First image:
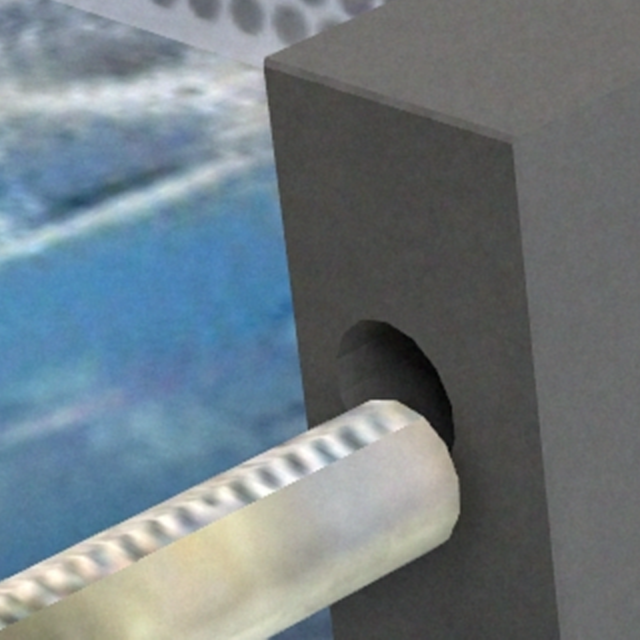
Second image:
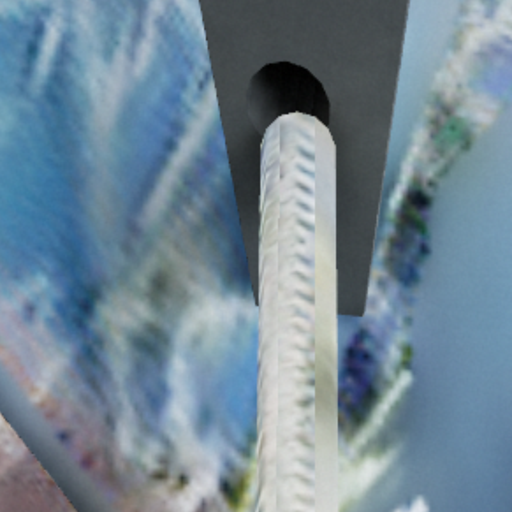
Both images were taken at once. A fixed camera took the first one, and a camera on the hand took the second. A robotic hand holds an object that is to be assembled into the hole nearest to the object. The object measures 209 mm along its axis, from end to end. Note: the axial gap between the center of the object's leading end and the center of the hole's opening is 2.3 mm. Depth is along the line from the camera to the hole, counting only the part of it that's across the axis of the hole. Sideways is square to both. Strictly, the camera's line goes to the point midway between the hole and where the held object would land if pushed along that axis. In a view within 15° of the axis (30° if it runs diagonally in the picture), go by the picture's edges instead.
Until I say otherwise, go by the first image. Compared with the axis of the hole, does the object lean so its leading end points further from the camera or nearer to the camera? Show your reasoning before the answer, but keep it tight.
If it were straight, the object would be seen about 55° from end-on
It's seen about 46° from end-on
Its tail end leans 55 - 46 = 9° nearer to the camera, so its leading end points further from the camera
Final answer: Further
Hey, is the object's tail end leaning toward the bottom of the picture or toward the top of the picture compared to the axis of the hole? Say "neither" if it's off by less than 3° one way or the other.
neither
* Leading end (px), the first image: (401, 475)
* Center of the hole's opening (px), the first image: (394, 399)
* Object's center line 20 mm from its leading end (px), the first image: (283, 535)
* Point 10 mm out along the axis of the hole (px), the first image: (330, 433)
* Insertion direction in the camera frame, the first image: [0.74, -0.34, 0.58]
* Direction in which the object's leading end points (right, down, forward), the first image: [0.66, -0.27, 0.70]
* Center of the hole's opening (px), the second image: (288, 109)
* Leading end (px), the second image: (298, 153)
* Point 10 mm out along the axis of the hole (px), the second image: (283, 151)
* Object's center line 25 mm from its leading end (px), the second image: (297, 245)
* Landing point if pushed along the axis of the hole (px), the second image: (299, 144)
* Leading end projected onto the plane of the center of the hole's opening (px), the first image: (415, 467)
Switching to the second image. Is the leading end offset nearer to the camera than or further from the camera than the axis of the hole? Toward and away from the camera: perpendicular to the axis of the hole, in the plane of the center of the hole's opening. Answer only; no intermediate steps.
Further
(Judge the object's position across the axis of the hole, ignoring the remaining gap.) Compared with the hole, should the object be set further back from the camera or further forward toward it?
Further forward
